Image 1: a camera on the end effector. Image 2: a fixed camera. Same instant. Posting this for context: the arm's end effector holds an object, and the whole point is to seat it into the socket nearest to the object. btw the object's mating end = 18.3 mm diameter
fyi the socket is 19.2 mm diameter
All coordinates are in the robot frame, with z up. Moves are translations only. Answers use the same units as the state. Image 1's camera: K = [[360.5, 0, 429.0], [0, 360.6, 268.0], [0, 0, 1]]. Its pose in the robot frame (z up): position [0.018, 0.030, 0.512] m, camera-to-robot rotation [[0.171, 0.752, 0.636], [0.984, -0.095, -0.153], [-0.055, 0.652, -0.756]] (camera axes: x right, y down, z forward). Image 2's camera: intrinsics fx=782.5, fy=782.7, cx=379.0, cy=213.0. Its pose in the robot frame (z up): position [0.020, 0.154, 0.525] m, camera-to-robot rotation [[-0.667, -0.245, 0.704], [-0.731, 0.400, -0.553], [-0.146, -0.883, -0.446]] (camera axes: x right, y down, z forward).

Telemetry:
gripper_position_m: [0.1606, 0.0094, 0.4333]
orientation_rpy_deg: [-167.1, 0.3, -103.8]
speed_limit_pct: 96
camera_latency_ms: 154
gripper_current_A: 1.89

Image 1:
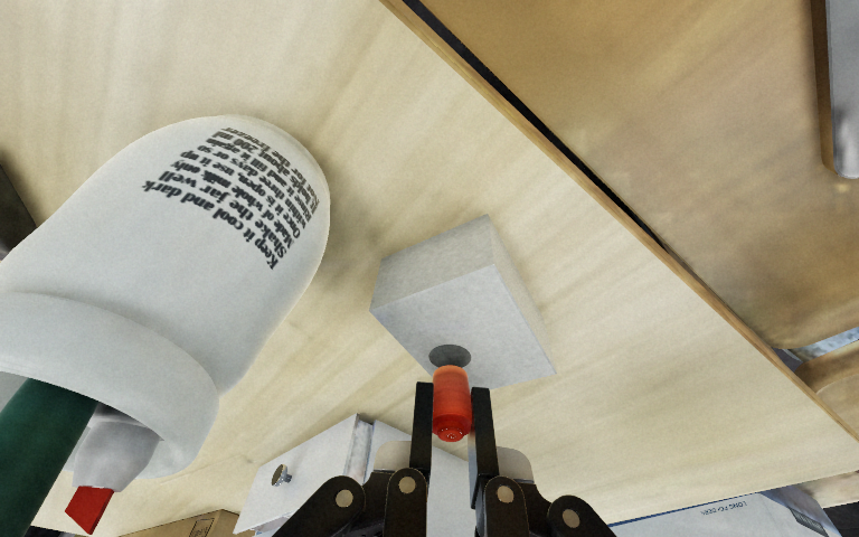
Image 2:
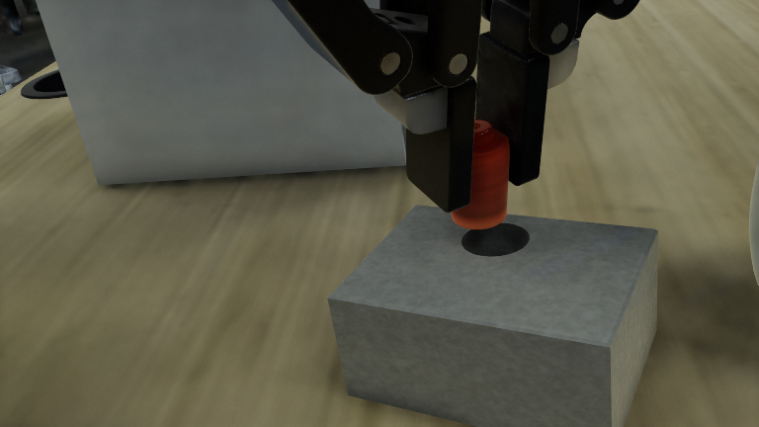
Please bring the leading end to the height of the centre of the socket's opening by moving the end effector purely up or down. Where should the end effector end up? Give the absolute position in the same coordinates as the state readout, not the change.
[0.1606, 0.0094, 0.4277]

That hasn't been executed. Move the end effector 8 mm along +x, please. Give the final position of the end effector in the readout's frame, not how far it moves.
[0.1686, 0.0094, 0.4333]

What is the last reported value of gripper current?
1.89 A
